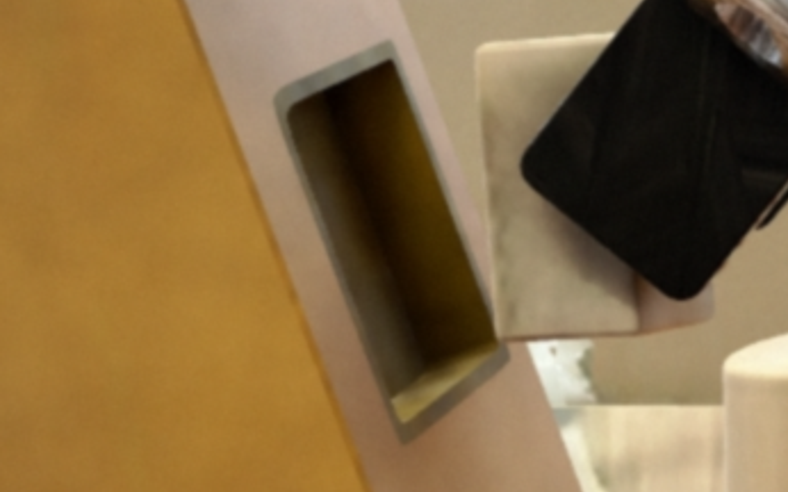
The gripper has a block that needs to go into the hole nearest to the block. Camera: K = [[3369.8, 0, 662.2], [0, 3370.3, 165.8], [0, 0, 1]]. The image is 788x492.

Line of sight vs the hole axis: 68°

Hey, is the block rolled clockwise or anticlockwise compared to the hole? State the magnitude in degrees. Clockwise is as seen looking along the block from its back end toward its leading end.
Clockwise, 10°

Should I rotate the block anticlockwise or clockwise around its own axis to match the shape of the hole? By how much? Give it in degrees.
Anticlockwise, 10°

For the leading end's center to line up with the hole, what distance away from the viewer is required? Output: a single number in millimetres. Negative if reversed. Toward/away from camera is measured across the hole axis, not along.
0.2

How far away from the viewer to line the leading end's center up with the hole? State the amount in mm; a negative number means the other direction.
0.2
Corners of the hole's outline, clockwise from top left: [280, 108], [392, 57], [501, 347], [401, 426]

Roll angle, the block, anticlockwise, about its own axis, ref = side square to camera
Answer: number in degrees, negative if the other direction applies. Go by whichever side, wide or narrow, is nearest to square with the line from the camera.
-1
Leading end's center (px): [528, 191]
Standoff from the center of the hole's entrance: 15.0 mm
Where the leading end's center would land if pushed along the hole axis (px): [396, 236]
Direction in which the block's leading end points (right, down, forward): [-0.96, 0.08, 0.26]

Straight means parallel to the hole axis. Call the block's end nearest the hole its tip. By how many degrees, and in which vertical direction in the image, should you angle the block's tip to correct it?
13° down

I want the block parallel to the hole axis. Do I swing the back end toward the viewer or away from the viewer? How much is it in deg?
Toward, 1°
